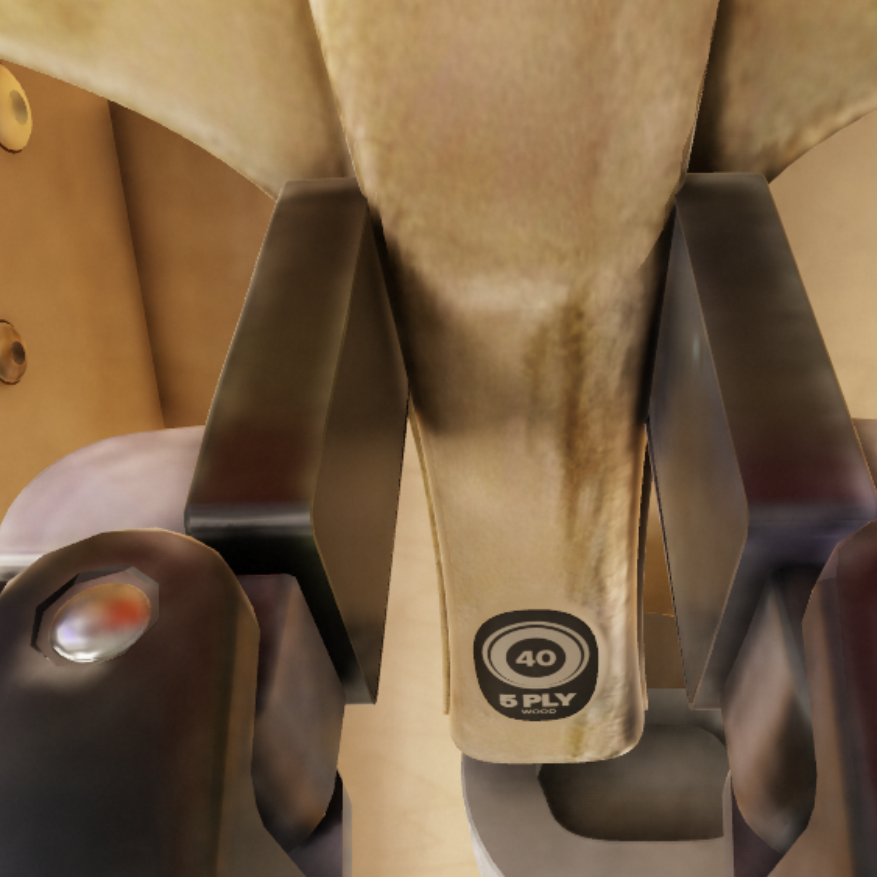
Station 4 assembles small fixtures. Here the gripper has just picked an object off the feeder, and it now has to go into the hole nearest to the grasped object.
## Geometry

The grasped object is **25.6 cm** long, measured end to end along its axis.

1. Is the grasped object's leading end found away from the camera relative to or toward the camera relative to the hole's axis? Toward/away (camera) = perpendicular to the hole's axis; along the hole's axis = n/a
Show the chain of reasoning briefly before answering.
Leading end at (544, 700), hole at (646, 759)
Gap along the axis ≈ 9.0 mm
Pushed straight in, it lands at (544, 726)
Its miss has a component of 20.4 px away from the camera
Scale that way ≈ 5.15 px/mm
Offset = 20.4 / 5.15 = 4.0 mm
=> Away

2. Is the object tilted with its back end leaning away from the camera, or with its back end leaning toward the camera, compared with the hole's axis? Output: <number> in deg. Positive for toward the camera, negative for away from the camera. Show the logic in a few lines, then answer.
Leading end at (544, 700)
50 mm back along its center line: (544, 483)
If it were straight, that would be at (545, 487)
The difference has a component of 4.1 px away from the camera
At about 6.09 px/mm, that's 4.1 / 6.09 = 0.7 mm
Its back end leans asin(0.7 / 50) = 1° that way, so its leading end points toward the camera
=> -1

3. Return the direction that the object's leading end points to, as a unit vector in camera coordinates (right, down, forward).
[0.02, 0.60, 0.80]

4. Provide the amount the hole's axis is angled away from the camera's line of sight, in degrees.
27°
